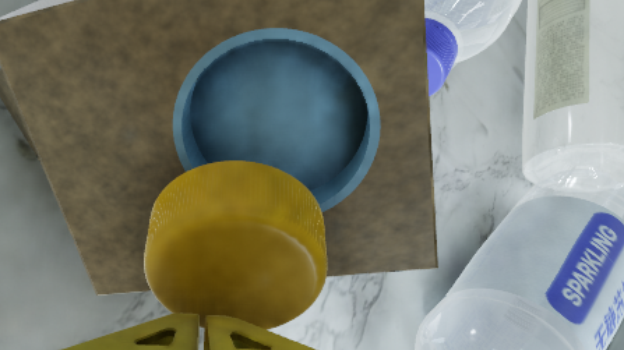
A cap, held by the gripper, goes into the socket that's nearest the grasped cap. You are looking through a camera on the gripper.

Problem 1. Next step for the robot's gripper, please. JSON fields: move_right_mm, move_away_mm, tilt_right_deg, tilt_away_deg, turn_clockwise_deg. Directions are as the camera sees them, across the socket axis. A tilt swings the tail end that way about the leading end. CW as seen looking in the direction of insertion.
{"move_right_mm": 2.1, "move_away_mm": -14.9, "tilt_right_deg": -8, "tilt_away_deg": -9, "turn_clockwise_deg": 0}
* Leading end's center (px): (235, 230)
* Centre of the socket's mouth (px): (272, 134)
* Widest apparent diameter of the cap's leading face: 173 px
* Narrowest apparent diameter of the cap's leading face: 128 px
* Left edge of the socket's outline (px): (182, 113)
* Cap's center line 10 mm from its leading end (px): (234, 271)
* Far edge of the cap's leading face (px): (220, 286)
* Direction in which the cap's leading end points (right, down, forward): [0.09, -0.67, 0.74]
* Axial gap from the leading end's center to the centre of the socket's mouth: 10.1 mm
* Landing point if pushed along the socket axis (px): (243, 202)
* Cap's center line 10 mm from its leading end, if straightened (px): (226, 263)
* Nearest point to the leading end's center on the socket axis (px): (266, 158)
